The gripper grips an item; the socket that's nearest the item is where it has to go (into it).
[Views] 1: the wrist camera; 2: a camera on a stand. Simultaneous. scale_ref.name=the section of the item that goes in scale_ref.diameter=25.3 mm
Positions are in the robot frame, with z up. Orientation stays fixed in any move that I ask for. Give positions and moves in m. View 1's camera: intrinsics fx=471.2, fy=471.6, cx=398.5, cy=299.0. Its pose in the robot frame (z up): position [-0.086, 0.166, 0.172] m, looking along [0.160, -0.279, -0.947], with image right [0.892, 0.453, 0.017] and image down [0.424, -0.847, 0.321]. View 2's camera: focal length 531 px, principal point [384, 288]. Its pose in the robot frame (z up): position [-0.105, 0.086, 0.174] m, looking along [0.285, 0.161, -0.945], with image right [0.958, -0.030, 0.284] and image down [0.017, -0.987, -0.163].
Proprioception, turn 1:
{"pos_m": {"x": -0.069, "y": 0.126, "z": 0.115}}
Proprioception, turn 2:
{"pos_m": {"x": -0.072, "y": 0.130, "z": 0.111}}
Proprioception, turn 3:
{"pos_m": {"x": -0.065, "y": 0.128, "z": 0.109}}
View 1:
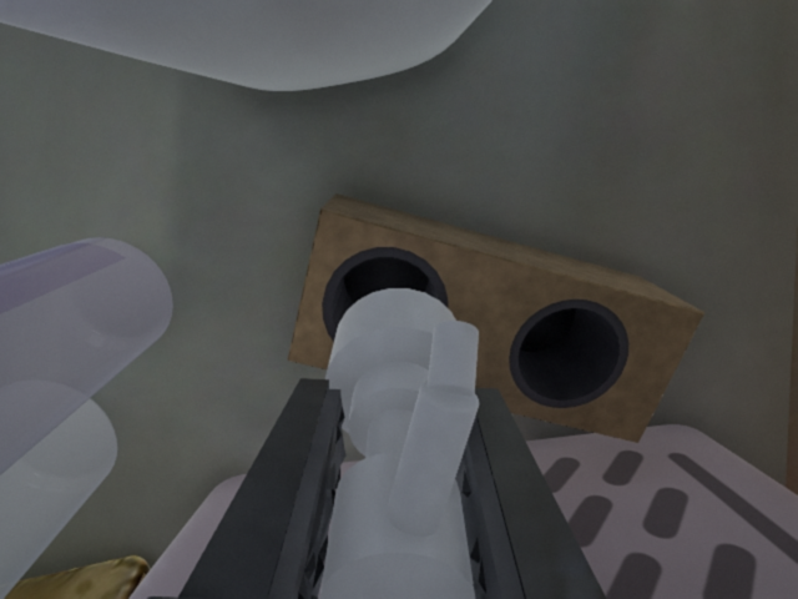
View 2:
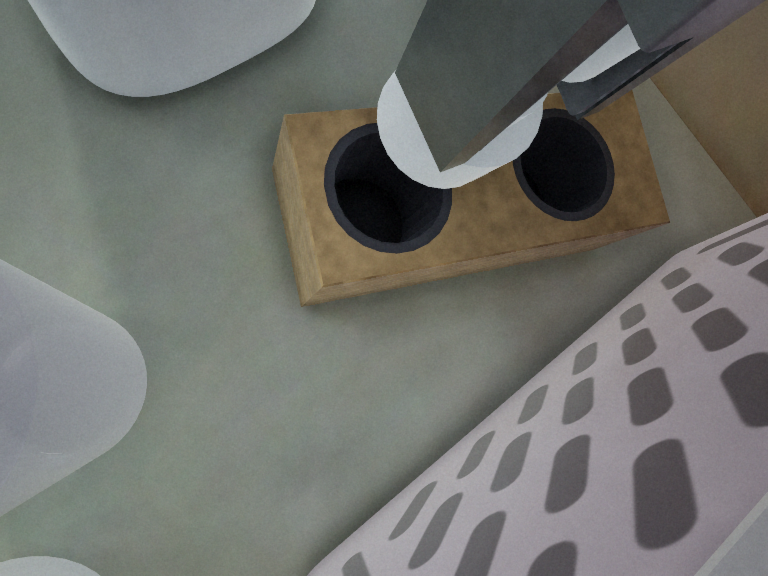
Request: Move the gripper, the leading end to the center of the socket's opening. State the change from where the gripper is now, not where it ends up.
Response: {"x": -0.002, "y": -0.003, "z": -0.026}
